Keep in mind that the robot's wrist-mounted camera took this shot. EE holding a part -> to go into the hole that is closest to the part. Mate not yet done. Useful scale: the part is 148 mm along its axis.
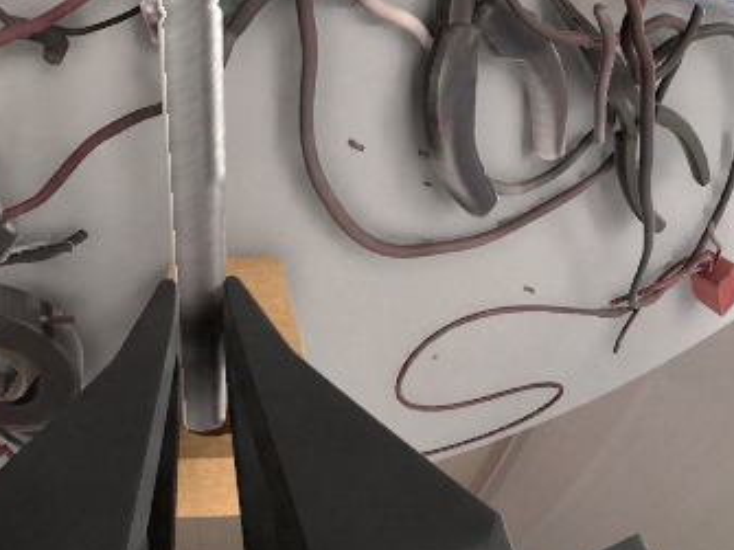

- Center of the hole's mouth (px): [211, 421]
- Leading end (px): [203, 425]
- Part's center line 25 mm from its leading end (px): [201, 357]
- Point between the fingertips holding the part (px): [200, 299]
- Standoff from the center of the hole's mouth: 2 mm
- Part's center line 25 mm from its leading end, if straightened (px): [202, 361]
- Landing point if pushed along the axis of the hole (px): [203, 430]

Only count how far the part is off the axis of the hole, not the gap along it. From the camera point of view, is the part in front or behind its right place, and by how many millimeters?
In front, 3 mm

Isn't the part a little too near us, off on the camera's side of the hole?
Yes

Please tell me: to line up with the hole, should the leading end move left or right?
Right

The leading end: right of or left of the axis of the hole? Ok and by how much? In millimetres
2 mm left

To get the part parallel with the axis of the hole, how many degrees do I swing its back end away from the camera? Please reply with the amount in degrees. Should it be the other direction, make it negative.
-2.7

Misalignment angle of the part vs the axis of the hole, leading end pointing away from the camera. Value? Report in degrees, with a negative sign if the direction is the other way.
-2.7

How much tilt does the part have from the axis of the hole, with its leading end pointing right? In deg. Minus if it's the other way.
0.5
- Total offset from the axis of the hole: 4 mm
